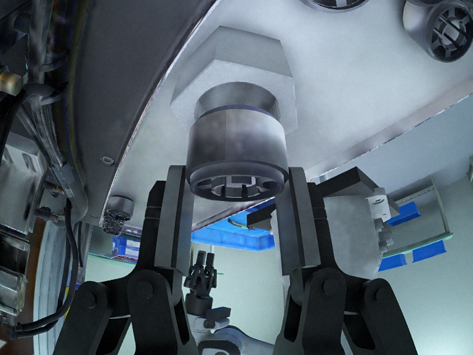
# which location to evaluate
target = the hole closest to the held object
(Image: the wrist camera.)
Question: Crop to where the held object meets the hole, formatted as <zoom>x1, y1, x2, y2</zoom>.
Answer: <zoom>140, 30, 330, 220</zoom>
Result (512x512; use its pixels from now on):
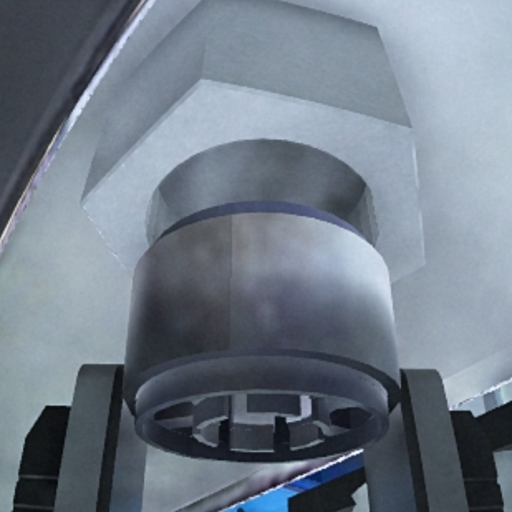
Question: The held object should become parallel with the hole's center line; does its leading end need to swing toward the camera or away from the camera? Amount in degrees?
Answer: away, 9°
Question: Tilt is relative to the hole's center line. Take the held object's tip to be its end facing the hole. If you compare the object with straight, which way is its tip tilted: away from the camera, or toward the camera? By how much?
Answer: Toward the camera, 9 degrees
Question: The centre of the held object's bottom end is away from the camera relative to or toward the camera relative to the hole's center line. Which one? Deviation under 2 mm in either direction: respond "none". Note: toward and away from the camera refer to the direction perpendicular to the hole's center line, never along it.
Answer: toward
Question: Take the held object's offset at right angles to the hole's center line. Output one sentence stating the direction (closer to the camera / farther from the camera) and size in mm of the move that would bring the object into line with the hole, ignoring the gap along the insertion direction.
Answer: Move it 4 mm farther from the camera.
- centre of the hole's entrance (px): [262, 233]
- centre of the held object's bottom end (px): [261, 271]
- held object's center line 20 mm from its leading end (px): [261, 404]
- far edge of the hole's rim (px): [263, 305]
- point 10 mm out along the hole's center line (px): [263, 280]
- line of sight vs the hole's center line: 45°
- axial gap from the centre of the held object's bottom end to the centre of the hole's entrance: 12 mm
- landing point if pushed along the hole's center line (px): [260, 215]
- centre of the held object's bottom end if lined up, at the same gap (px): [263, 289]
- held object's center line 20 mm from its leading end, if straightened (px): [261, 394]
